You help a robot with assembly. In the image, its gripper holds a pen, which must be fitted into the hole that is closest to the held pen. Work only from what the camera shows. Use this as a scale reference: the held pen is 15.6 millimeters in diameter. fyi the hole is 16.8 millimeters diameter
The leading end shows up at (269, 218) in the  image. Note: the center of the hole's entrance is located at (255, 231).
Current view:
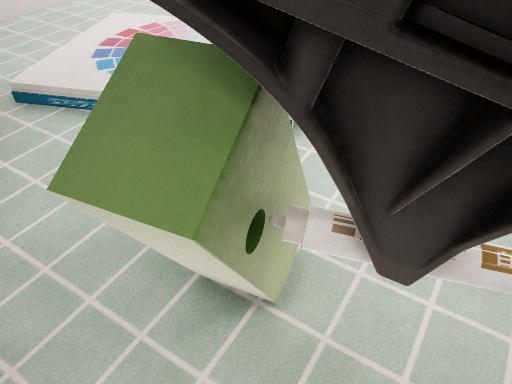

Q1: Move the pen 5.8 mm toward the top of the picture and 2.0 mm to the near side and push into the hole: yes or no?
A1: No. That move goes the wrong way. Tilt the pen's rear end 5 degrees toward the bottom of the picture and 13 degrees to the near side, pivoting on its leading end. Shift the pen 5.8 mm toward the bottom of the picture and 2.0 mm to the near side. Then push it straight in.
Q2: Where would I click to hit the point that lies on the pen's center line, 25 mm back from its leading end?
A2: (338, 233)
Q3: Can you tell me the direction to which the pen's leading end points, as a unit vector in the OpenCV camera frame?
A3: [-0.97, -0.20, 0.11]
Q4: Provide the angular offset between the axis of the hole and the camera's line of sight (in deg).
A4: 73
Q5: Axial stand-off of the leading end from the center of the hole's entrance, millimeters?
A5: 2.7 mm
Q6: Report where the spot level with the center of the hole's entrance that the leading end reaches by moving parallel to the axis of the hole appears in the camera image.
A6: (262, 216)
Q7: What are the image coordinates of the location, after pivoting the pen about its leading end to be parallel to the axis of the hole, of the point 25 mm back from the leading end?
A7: (337, 239)
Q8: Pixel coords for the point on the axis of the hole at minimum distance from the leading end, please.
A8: (262, 233)
